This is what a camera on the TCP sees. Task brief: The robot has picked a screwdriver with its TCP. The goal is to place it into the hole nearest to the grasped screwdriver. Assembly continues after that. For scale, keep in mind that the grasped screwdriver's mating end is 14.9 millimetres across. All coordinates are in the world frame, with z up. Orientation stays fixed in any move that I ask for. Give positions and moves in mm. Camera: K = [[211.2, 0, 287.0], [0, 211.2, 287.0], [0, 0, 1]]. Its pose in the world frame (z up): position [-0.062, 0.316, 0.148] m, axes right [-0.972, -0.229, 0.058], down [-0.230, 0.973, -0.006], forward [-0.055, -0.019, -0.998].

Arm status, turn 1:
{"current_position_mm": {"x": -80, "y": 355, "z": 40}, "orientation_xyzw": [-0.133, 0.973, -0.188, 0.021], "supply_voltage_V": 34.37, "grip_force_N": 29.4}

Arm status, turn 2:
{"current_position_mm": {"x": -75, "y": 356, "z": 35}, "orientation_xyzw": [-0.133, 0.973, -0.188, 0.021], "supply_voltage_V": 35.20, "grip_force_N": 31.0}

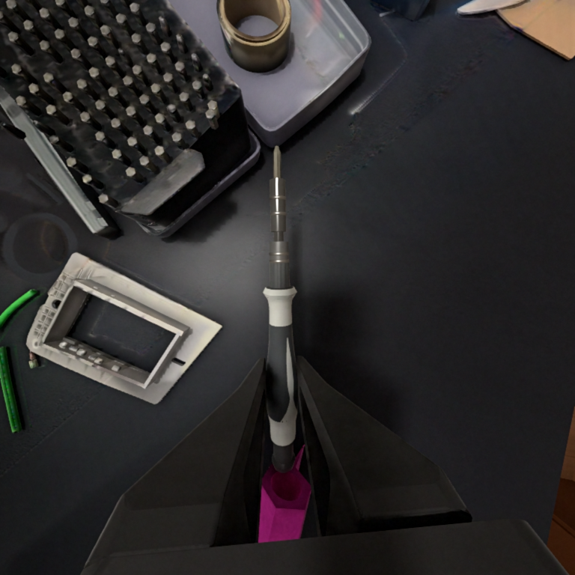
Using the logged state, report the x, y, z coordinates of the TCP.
{"x": -75, "y": 356, "z": 35}
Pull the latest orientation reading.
[-0.133, 0.973, -0.188, 0.021]
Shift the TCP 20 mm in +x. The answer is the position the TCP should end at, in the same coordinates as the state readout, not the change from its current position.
{"x": -55, "y": 356, "z": 35}
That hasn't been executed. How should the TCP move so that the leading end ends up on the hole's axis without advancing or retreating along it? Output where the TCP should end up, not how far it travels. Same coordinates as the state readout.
{"x": -78, "y": 356, "z": 42}
